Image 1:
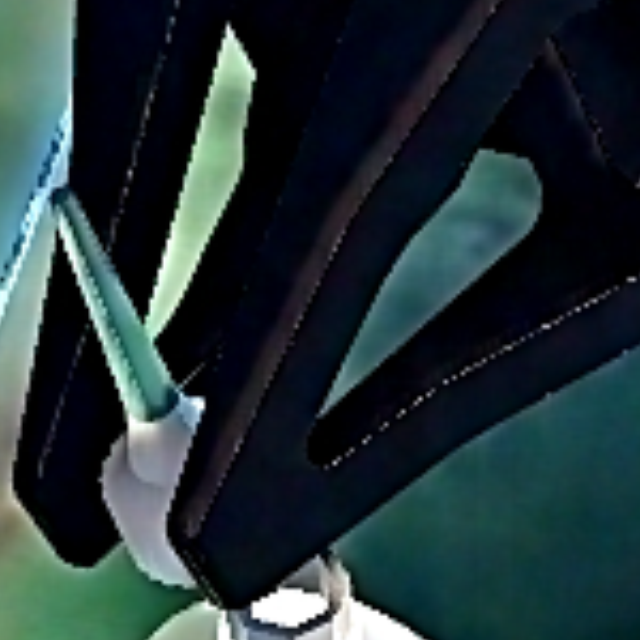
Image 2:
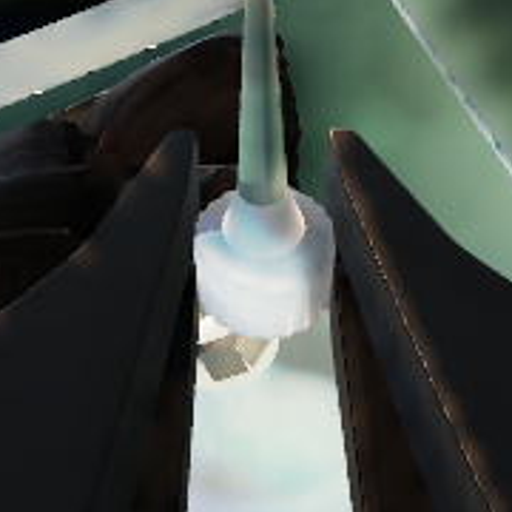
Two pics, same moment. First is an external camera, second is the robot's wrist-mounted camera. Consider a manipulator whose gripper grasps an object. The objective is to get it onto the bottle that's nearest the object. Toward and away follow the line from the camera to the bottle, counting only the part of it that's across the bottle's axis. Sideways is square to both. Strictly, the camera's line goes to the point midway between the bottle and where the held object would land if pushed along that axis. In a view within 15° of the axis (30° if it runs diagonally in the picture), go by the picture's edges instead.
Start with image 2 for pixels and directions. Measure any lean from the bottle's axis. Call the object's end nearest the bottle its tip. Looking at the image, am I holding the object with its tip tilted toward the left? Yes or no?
Yes
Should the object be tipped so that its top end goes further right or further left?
left
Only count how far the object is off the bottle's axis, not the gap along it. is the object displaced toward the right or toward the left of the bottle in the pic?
toward the right
